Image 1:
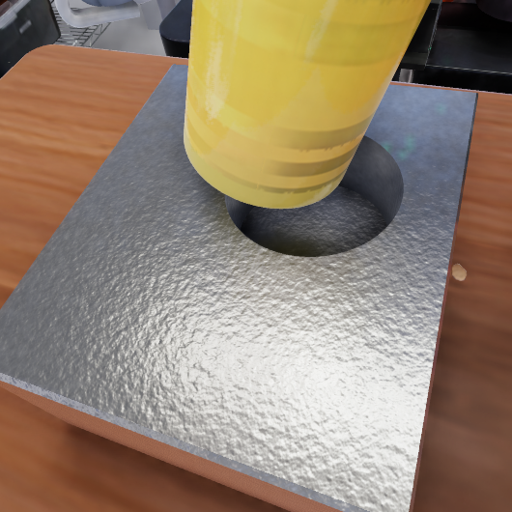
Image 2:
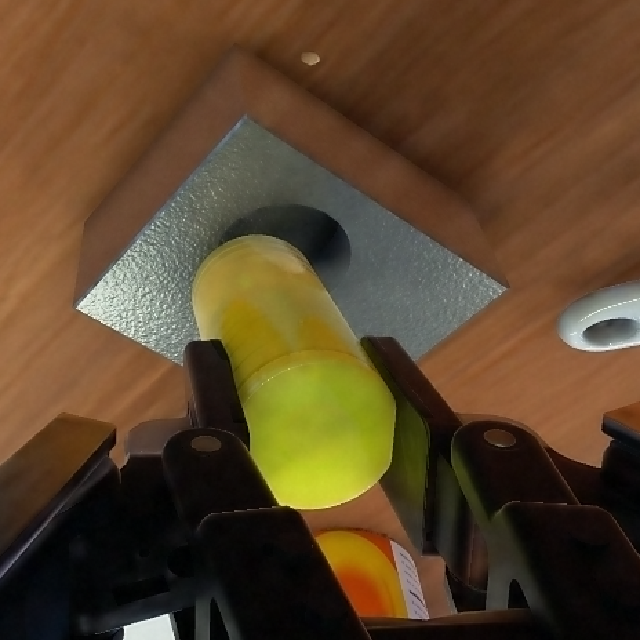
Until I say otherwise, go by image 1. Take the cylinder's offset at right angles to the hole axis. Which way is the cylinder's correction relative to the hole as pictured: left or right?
Right
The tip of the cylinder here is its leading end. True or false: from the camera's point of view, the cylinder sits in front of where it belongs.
False
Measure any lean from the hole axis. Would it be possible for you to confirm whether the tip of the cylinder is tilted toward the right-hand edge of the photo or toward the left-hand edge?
It is tilted toward the left-hand edge.
